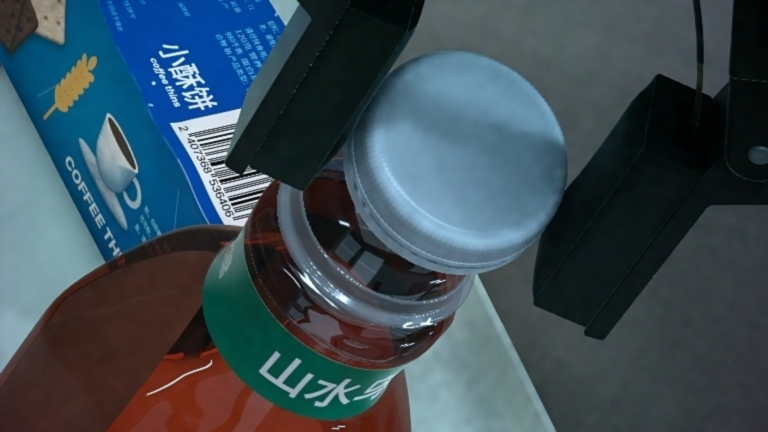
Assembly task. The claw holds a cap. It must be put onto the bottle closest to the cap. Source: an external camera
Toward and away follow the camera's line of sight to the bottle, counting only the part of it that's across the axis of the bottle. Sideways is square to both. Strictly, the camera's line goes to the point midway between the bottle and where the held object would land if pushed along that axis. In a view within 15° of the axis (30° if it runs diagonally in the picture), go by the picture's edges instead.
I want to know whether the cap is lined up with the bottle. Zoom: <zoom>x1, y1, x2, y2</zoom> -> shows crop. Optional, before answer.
<zoom>260, 0, 660, 400</zoom>
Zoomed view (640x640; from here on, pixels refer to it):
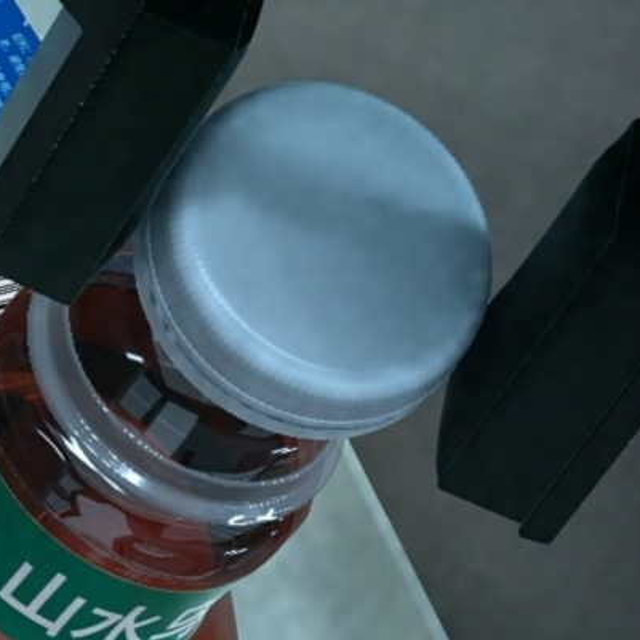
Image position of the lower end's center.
[299, 274]
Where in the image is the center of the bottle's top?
[245, 303]
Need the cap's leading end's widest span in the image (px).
354 px
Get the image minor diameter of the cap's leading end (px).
302 px
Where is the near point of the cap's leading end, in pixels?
[199, 391]
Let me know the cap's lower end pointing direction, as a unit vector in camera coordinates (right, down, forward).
[-0.33, 0.37, 0.87]
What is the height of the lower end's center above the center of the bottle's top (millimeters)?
7.1 mm
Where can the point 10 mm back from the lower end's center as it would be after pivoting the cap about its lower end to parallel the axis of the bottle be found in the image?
[341, 225]
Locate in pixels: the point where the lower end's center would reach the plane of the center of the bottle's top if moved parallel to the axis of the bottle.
[271, 307]
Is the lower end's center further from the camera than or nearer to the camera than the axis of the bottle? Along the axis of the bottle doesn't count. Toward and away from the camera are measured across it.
Further
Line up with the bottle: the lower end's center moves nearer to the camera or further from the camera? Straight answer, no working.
Nearer
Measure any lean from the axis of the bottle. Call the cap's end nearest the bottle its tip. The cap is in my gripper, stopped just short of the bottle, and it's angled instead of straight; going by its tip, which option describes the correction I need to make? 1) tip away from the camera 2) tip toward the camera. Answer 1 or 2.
2
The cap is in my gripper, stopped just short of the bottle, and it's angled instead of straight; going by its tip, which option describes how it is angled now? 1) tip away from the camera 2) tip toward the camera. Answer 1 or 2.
1
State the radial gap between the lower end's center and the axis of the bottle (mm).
3.4 mm
